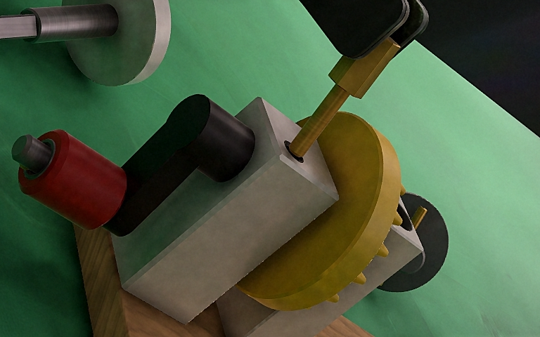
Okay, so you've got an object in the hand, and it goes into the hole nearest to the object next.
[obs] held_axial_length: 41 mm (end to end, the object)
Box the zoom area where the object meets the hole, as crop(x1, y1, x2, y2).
crop(270, 70, 400, 200)
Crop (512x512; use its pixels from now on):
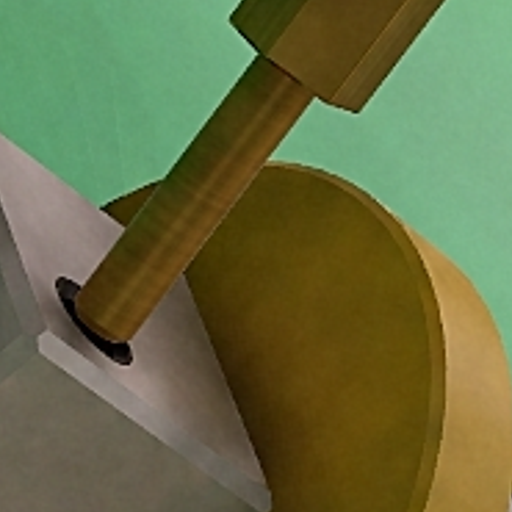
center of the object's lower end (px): (95, 327)
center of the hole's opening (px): (94, 321)
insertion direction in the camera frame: [-0.73, 0.61, 0.31]
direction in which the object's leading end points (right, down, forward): [-0.59, 0.78, 0.21]
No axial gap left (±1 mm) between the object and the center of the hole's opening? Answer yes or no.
yes
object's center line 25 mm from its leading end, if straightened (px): (361, 103)
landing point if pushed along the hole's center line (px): (86, 335)
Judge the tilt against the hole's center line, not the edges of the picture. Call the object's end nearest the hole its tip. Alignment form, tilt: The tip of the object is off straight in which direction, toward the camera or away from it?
The tip is off straight by 5° toward the camera.
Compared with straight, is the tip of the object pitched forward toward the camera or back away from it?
The tip is pitched forward toward the camera.
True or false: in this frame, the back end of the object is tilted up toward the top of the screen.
True
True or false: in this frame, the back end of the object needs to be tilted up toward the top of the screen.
False
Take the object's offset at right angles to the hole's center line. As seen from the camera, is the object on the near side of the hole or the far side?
near
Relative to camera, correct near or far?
Far
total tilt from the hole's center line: 14°
